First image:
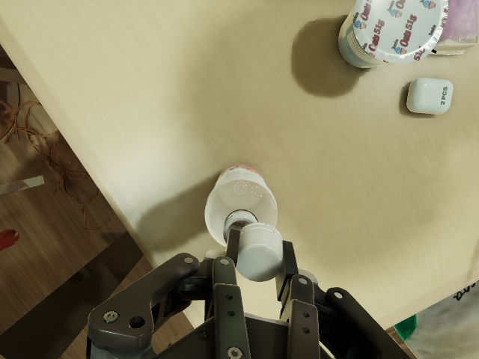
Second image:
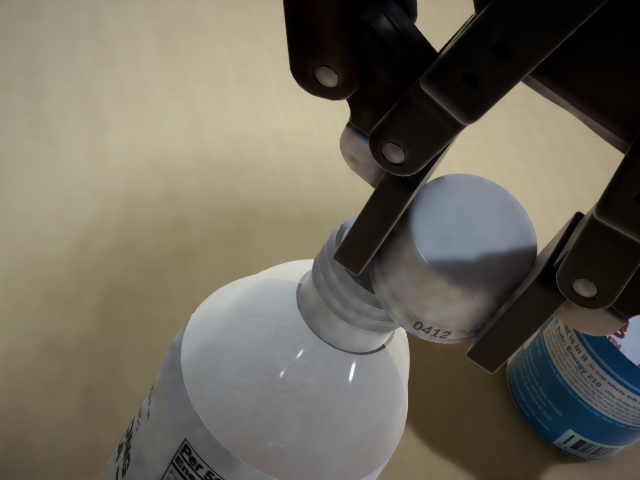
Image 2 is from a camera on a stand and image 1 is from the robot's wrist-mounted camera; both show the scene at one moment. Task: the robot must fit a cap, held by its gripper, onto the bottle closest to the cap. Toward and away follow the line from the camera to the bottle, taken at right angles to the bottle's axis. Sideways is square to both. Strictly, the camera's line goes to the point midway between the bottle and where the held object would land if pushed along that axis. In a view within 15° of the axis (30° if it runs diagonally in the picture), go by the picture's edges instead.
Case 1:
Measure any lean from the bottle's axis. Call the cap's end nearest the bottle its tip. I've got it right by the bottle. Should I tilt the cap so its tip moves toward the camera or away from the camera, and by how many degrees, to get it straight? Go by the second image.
Tip toward the camera, 16°
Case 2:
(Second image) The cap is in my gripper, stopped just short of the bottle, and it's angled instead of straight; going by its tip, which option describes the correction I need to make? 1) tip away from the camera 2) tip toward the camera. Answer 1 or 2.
2
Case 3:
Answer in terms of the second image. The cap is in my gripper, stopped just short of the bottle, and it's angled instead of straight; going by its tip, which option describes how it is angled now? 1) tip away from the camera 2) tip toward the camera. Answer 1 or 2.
1
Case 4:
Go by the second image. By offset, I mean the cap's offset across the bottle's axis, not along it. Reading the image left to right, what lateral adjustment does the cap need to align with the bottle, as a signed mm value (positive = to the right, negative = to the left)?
-12.6 mm
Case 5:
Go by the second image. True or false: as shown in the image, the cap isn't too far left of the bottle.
True
